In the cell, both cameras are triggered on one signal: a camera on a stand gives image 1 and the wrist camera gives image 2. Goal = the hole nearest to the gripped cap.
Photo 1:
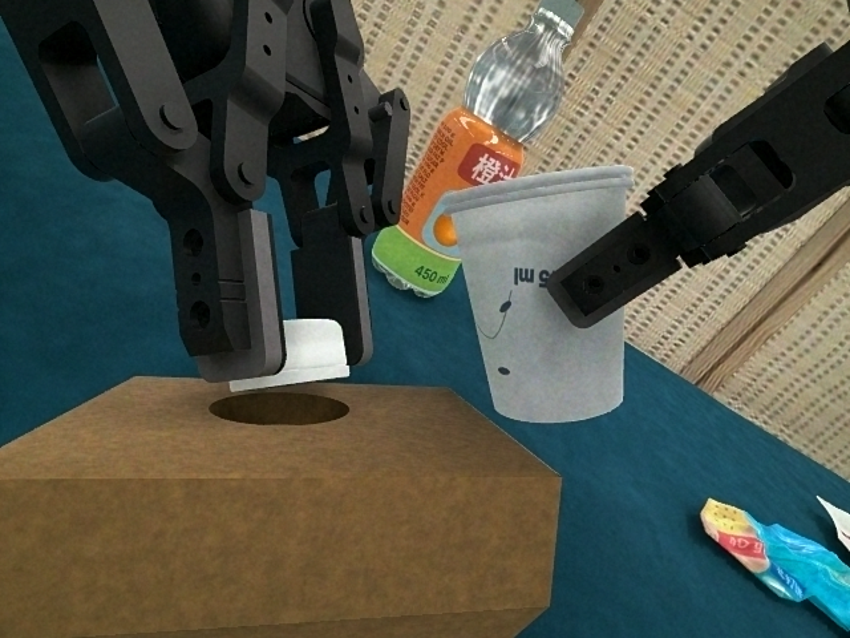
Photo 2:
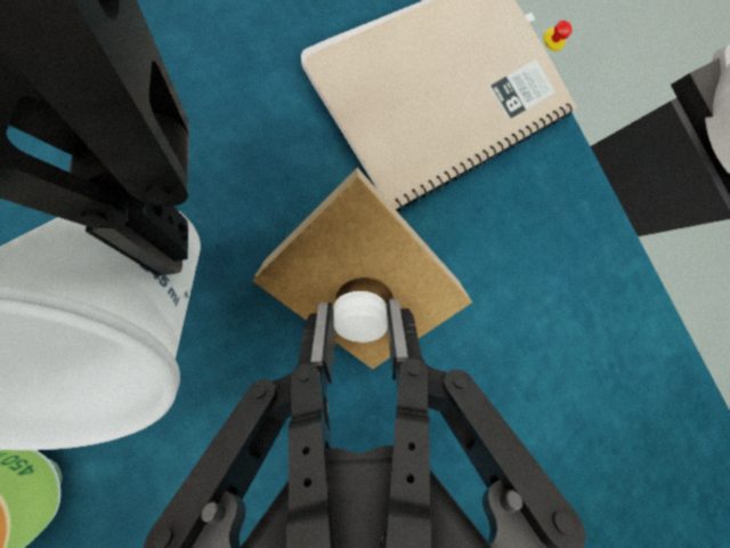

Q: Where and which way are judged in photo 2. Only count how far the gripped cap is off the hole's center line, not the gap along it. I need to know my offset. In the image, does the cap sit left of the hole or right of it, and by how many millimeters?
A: Left of it, 2.6 mm
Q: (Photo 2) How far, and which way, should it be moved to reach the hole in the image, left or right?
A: 2.6 mm right
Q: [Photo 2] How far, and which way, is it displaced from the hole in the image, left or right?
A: 2.6 mm left
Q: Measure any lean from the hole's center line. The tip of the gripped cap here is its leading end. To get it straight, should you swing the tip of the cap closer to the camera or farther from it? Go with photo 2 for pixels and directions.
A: farther
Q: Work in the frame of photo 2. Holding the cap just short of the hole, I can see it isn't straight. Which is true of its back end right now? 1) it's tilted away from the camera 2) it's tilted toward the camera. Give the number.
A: 1
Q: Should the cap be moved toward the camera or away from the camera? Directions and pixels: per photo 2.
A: away from the camera
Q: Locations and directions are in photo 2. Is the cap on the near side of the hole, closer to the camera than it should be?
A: Yes
